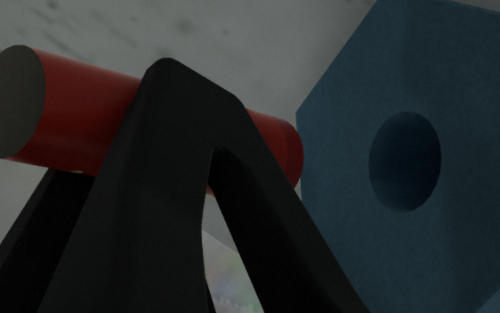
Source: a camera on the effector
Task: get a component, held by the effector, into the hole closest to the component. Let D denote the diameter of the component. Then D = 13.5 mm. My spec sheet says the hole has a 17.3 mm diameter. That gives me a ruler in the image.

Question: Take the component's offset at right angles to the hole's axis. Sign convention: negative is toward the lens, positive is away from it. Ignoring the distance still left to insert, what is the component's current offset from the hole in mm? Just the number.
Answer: -5

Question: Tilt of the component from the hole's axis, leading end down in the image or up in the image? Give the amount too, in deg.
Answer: Down, 4 degrees

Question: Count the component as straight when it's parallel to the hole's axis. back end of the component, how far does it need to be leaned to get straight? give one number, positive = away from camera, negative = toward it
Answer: +14°

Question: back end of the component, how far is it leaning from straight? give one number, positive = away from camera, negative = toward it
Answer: -14°
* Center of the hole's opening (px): [403, 161]
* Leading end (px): [272, 162]
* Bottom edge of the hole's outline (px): [397, 212]
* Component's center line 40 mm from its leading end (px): [69, 115]
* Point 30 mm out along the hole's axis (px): [262, 141]
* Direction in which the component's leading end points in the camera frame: [0.68, 0.21, 0.70]
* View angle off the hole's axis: 46 degrees
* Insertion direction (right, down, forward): [0.84, 0.15, 0.52]
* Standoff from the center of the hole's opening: 3.1 cm
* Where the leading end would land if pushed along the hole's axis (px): [420, 181]
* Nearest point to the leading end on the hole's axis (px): [257, 141]
